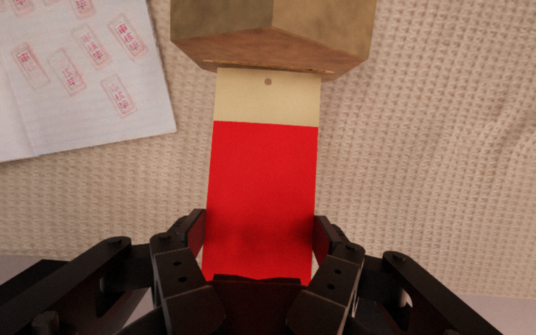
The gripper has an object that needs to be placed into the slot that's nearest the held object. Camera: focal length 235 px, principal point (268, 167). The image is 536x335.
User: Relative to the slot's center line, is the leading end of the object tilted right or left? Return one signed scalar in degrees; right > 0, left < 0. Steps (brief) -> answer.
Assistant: Leading end at (269, 70)
50 mm back along its center line: (264, 144)
If it were straight, that would be at (263, 145)
The difference has a component of 1.0 px right
At about 1.48 px/mm, that's 1.0 / 1.48 = 0.7 mm
Its tail end leans asin(0.7 / 50) = 1° that way, so its leading end points left
Answer: -1
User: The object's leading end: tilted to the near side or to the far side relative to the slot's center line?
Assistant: far side
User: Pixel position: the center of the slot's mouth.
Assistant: (269, 65)
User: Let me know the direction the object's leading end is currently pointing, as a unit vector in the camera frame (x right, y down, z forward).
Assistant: [0.06, -1.00, 0.07]
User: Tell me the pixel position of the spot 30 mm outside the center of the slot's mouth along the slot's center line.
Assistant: (265, 113)
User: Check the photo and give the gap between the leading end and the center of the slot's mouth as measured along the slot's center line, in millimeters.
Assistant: 1.6 mm
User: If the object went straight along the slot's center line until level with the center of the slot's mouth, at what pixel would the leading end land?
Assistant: (269, 67)
